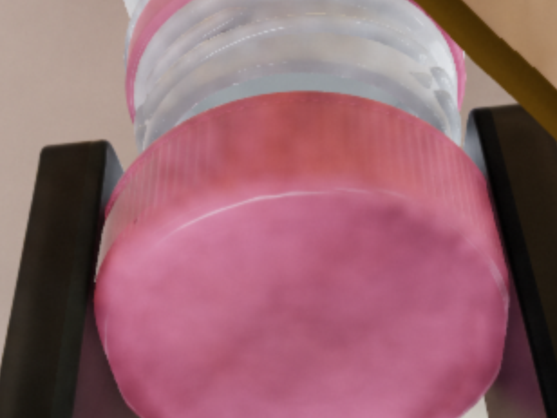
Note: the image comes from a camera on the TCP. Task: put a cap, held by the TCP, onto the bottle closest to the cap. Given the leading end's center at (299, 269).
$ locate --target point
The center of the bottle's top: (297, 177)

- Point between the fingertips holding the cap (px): (293, 175)
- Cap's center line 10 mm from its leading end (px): (301, 340)
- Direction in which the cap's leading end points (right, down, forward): [0.01, -0.67, 0.75]
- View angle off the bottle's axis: 50.2°
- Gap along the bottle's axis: 12.6 mm
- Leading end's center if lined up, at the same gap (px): (300, 271)
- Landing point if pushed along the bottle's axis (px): (296, 175)
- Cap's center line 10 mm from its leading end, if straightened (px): (301, 356)

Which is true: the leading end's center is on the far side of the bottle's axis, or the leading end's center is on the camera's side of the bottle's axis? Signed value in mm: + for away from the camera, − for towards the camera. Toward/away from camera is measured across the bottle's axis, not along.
-0.4

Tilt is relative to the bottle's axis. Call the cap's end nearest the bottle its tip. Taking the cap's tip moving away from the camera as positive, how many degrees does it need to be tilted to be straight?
-15.5°

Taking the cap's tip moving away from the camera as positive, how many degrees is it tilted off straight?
15.5°

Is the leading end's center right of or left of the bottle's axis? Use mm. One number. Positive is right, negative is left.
-0.1

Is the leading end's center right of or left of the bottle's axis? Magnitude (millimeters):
Left, 0.1 mm
